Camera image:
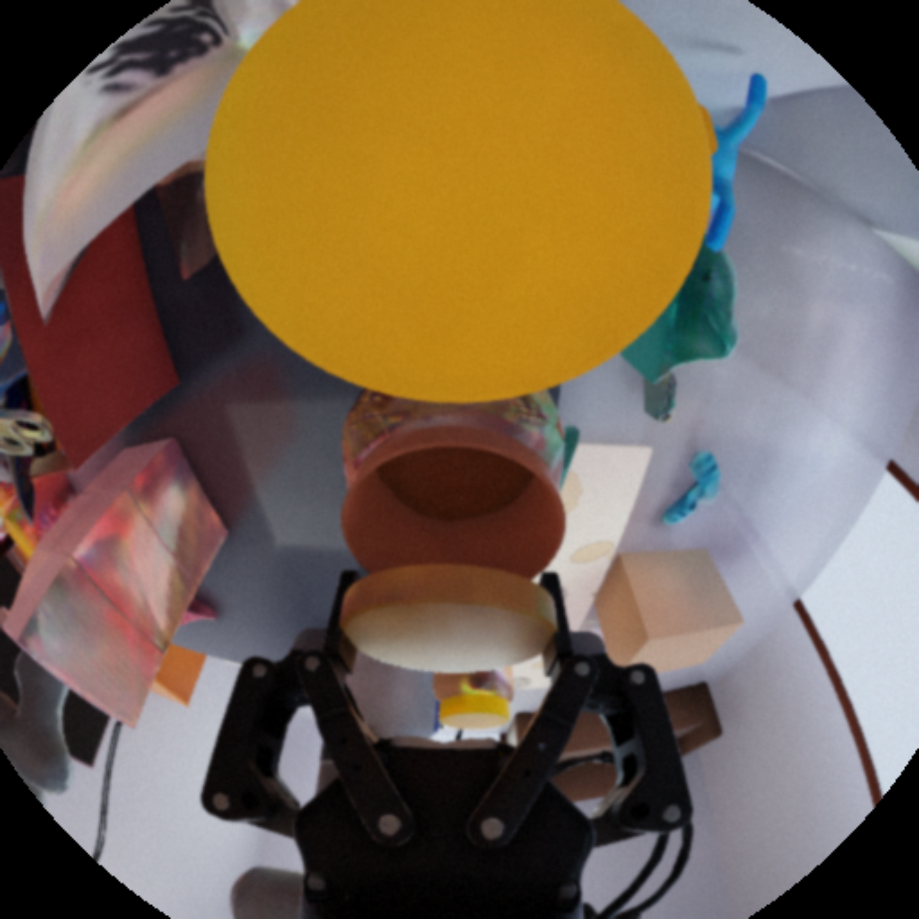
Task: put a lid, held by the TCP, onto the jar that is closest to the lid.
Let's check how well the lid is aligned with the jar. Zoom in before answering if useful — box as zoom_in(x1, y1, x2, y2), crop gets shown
zoom_in(220, 350, 660, 790)
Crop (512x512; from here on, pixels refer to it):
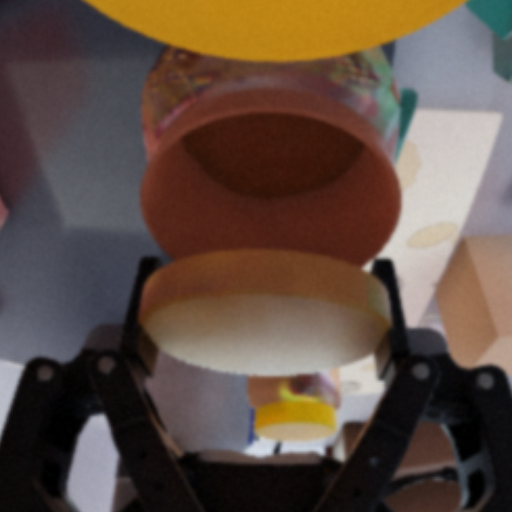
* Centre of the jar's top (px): (270, 219)
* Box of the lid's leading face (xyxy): [143, 249, 388, 349]
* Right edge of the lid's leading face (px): (385, 311)
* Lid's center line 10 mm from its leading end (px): (264, 340)
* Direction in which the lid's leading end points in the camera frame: [0.01, -0.67, 0.74]
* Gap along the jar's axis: 9.2 mm
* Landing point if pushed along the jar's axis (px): (266, 288)
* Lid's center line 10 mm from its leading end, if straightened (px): (264, 338)
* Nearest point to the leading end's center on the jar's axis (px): (269, 244)
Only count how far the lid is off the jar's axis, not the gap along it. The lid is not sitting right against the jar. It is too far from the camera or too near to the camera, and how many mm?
Too far from the camera, by 34.3 mm.
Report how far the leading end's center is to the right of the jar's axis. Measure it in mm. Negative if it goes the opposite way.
-0.5
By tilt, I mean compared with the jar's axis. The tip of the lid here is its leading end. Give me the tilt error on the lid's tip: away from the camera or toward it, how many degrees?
Toward the camera, 8°
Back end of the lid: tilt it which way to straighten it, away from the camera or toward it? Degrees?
Toward the camera, 8°
